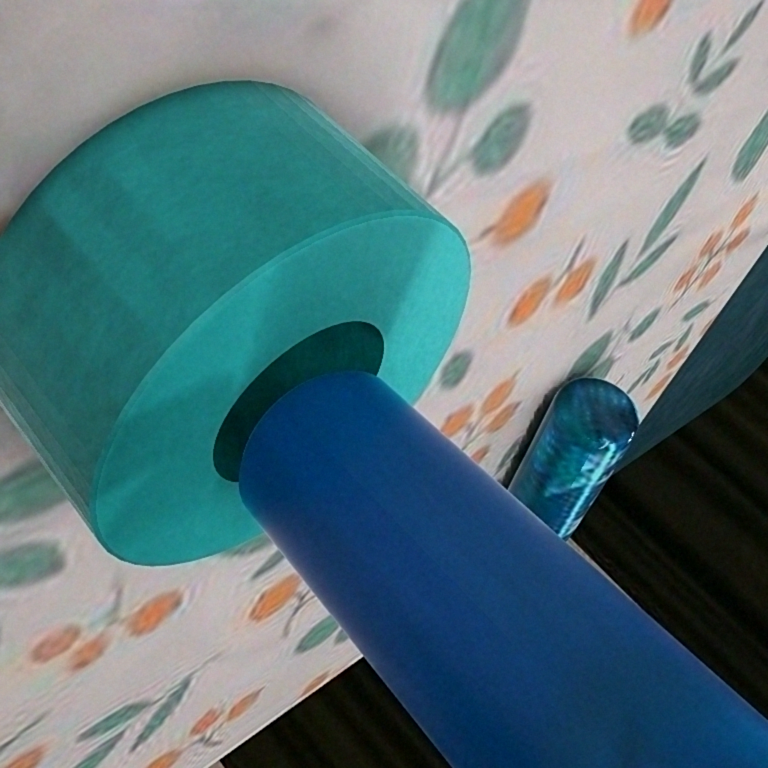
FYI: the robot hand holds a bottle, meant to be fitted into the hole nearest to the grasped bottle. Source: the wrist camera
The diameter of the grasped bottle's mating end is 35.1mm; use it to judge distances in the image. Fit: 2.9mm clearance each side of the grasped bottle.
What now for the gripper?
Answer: Tilt the bottle's rear end 15.8 deg away from the viewer, pivoting on its leading end. Move the bottle 3.2 mm to the right. Then slide it straight in.
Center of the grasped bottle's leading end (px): [314, 442]
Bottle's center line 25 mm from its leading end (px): [391, 524]
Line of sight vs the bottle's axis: 50.5 deg
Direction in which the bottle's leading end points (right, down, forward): [-0.58, -0.52, 0.63]
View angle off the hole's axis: 64.1 deg
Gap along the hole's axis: 7.1 mm
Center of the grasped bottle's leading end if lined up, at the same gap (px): [325, 429]
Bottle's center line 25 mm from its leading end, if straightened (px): [400, 538]
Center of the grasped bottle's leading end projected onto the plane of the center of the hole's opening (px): [291, 417]
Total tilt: 15.9 deg
